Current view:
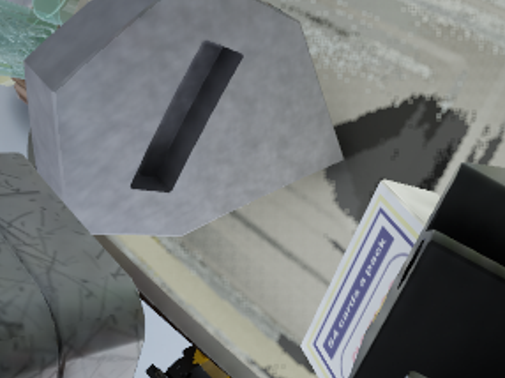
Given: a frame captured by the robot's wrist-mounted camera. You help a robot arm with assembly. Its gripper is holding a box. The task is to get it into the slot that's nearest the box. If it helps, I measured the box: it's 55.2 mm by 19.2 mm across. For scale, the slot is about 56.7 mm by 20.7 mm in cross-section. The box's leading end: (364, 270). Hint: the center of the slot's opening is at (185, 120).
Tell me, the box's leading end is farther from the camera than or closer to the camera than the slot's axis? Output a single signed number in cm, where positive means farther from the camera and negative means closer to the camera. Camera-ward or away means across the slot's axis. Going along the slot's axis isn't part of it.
-0.02
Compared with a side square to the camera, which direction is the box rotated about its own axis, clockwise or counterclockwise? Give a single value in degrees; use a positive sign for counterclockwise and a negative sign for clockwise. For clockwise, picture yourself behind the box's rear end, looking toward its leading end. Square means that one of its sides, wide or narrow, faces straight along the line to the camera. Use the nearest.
35
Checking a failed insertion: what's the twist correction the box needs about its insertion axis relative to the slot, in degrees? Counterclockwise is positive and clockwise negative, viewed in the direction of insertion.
-9°
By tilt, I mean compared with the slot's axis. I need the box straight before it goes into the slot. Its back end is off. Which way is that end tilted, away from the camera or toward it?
Toward the camera.
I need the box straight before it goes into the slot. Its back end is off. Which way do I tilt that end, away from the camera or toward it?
Away from the camera.
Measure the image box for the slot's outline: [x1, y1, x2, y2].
[128, 38, 244, 193]
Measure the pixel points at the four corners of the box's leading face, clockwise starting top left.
(379, 176), (435, 191), (352, 348), (297, 346)
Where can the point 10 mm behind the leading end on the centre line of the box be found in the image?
(380, 292)
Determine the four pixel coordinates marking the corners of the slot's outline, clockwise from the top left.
(204, 38), (244, 54), (171, 193), (128, 188)
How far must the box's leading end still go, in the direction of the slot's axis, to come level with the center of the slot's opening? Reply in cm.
8.62 cm
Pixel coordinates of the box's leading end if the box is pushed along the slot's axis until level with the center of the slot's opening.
(185, 120)
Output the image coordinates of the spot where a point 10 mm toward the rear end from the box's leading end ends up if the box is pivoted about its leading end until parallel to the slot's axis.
(390, 293)
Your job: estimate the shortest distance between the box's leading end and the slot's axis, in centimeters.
0.02 cm
